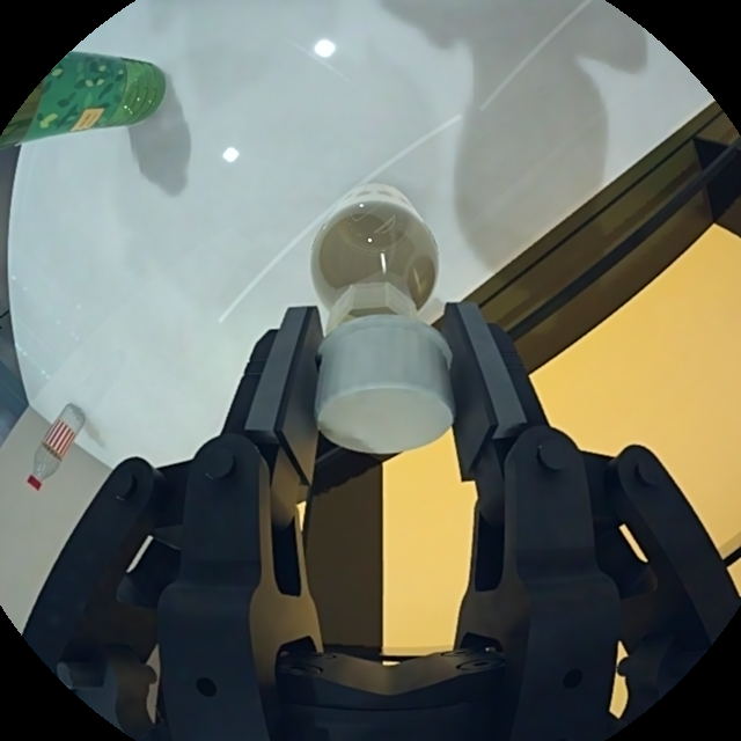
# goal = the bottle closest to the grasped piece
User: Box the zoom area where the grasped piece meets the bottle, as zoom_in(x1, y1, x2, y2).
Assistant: zoom_in(290, 260, 480, 450)
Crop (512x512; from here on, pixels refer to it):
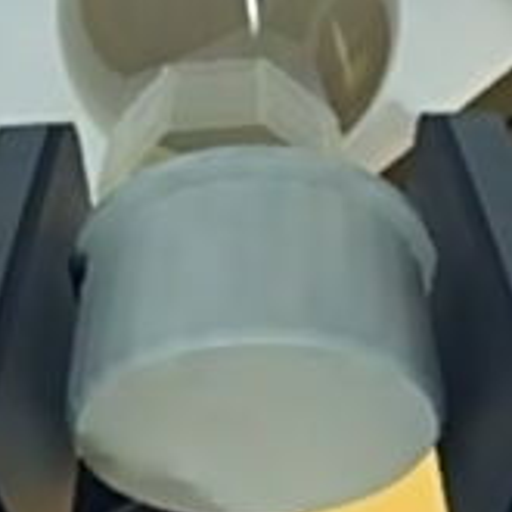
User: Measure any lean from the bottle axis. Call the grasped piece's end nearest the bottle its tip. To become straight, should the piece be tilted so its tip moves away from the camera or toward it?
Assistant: It should be tilted so its tip moves away from the camera.
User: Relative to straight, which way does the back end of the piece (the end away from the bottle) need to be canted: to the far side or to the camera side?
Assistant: Camera side
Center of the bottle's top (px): (225, 225)
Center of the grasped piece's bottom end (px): (252, 287)
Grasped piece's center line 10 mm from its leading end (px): (255, 382)
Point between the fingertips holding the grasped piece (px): (250, 236)
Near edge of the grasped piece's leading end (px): (254, 145)
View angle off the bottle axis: 35°
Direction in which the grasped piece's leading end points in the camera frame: [0.00, -0.78, 0.63]
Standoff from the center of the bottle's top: 9.9 mm
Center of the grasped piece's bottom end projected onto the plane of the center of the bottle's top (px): (250, 223)
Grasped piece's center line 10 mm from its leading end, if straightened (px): (254, 367)
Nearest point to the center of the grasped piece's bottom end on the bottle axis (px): (224, 289)
